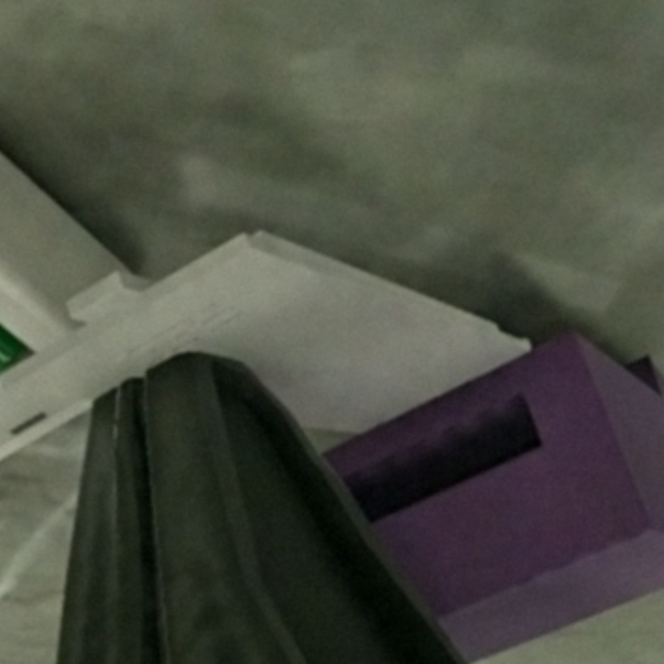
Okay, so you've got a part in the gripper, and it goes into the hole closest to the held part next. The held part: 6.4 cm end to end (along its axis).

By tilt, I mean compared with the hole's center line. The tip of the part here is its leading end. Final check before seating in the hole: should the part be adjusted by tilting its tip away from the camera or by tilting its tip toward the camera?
It should be adjusted by tilting its tip 6° toward the camera.
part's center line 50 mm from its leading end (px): [205, 331]
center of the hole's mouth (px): [429, 466]
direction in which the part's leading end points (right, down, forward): [0.43, 0.13, 0.89]
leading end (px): [444, 387]
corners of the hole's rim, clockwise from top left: [326, 485], [523, 391], [543, 445], [340, 537]
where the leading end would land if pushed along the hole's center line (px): [450, 390]
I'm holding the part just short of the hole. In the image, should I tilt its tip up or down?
Down
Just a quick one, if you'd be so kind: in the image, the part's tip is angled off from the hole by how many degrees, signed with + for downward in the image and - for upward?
-6°
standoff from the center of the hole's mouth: 2 mm
